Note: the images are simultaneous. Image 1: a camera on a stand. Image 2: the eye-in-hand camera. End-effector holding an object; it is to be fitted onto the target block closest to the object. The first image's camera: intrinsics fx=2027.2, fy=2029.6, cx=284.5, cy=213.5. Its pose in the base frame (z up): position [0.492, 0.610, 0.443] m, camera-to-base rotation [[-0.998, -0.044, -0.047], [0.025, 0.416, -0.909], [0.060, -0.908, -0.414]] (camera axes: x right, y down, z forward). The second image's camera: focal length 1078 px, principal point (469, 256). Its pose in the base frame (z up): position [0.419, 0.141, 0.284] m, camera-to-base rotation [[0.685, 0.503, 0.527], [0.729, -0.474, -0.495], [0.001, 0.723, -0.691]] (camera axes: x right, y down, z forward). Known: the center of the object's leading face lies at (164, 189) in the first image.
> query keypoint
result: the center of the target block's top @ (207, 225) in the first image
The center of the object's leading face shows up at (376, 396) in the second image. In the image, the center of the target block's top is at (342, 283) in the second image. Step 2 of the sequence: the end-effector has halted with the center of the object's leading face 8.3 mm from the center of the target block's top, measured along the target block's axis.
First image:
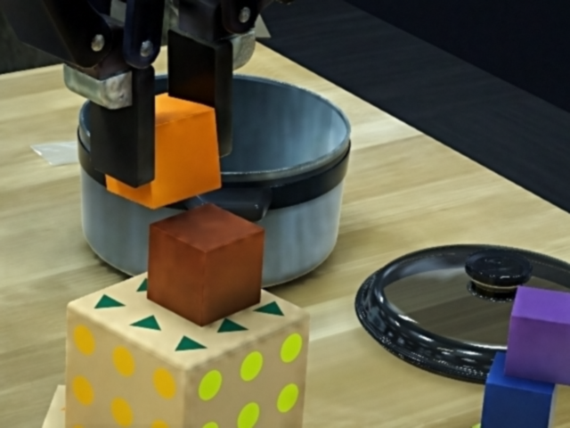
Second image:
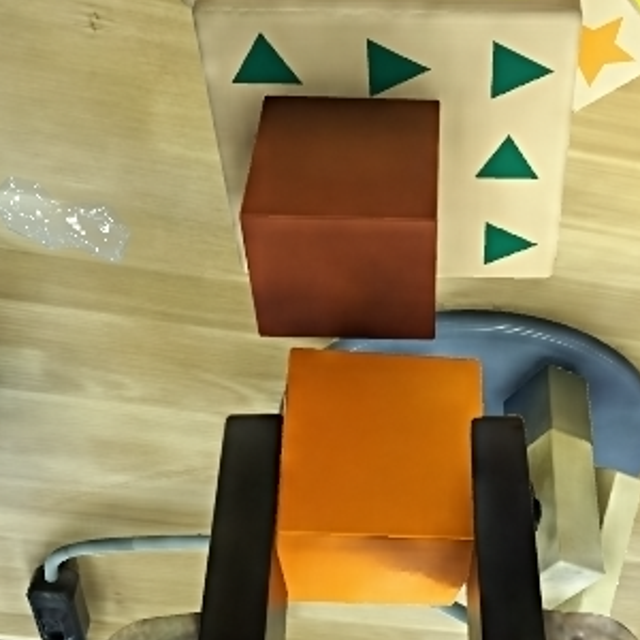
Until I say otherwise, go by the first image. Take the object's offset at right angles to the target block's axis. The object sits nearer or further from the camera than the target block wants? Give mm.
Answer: Further, 7 mm.

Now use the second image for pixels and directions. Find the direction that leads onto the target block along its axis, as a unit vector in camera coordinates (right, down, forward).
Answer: [0.00, -0.72, 0.69]

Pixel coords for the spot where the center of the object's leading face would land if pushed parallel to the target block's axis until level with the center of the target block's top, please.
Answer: (379, 350)

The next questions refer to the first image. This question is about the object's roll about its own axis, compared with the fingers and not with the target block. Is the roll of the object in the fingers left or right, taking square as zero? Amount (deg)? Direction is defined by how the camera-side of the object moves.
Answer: Left, 7°

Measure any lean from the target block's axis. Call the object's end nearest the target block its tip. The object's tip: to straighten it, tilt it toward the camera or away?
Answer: Away, by 5°.

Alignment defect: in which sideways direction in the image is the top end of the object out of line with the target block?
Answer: Left

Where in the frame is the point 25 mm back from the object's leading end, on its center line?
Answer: (156, 110)

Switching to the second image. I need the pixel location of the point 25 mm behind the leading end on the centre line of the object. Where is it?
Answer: (372, 570)

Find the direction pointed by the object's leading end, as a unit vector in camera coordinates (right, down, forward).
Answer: [-0.03, -0.82, 0.58]

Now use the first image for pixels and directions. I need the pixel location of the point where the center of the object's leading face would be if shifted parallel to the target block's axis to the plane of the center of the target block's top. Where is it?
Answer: (163, 214)

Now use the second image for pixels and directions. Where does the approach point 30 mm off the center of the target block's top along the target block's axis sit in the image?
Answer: (322, 471)

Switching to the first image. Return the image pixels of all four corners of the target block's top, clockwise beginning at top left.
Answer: (148, 223), (209, 201), (266, 228), (205, 251)

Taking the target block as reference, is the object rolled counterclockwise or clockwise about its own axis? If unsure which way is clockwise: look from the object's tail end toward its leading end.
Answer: Clockwise

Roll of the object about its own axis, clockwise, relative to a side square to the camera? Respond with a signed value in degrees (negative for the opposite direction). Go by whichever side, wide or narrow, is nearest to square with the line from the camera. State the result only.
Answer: -33
